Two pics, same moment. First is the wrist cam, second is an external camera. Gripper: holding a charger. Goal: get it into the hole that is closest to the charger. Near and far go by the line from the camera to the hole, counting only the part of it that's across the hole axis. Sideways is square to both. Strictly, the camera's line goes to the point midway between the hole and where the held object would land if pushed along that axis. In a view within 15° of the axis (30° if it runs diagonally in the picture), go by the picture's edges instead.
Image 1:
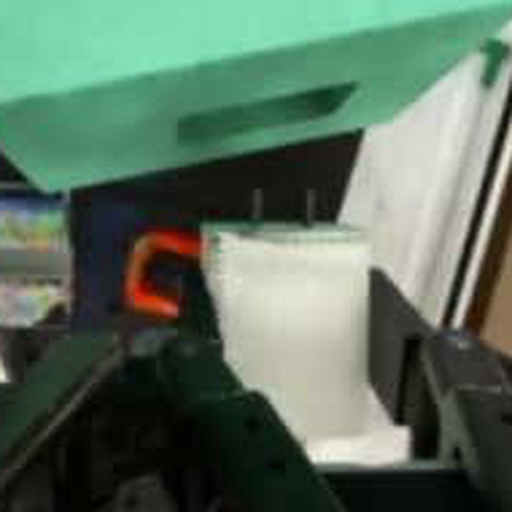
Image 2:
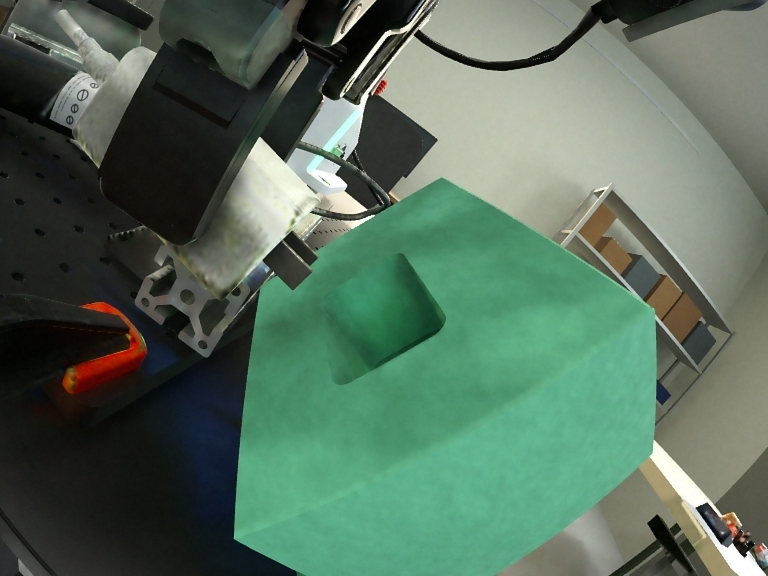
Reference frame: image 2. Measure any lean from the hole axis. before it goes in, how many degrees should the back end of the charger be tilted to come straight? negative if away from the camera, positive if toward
+14.2°
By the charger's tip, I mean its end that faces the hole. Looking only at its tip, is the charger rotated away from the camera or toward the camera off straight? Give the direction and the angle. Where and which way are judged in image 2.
Toward the camera, 14.2°
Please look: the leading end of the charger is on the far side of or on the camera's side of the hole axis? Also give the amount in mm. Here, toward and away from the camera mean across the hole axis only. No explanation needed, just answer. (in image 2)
camera's side, 0.5 mm
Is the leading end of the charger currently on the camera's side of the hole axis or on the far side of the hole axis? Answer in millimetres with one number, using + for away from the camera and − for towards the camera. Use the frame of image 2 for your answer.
-0.5
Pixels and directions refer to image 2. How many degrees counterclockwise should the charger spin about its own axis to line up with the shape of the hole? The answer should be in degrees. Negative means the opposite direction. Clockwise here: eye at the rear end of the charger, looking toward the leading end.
+1.2
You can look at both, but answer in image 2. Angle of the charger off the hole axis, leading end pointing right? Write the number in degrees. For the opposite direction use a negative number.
+9.9
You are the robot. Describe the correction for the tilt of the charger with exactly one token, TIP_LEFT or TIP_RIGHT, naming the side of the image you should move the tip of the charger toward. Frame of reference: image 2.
TIP_LEFT
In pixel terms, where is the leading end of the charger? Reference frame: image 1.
[282, 190]
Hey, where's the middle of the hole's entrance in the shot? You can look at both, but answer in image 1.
[262, 116]
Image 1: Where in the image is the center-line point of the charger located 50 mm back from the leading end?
[280, 395]
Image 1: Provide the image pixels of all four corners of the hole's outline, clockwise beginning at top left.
[176, 117], [364, 79], [333, 115], [175, 147]
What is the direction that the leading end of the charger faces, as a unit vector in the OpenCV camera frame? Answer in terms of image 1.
[0.01, -1.00, 0.00]
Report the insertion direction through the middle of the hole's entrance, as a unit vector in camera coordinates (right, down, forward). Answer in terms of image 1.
[-0.21, -0.96, 0.20]
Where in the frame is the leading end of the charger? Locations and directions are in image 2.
[306, 272]
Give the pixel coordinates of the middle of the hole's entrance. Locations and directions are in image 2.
[372, 308]
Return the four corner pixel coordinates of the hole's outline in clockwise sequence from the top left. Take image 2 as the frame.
[319, 297], [400, 249], [451, 324], [332, 392]
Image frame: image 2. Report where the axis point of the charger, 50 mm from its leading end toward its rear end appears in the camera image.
[158, 117]
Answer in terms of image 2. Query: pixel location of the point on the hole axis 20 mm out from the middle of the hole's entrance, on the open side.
[328, 242]
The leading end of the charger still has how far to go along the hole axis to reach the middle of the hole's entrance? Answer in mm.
17.3 mm
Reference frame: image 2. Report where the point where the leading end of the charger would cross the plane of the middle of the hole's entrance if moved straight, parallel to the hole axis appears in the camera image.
[347, 327]
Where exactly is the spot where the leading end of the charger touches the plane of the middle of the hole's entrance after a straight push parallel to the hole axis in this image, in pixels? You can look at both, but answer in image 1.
[265, 123]
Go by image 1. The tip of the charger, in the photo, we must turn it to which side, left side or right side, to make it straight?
left
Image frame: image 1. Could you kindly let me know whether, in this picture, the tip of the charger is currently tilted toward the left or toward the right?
The tip is tilted toward the right.
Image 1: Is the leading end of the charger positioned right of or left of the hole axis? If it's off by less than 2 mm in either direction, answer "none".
none
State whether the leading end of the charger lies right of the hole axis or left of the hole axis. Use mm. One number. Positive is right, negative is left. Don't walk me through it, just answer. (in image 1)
+0.3
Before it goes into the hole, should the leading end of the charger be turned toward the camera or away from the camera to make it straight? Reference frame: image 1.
away
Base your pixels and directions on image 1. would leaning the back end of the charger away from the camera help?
no
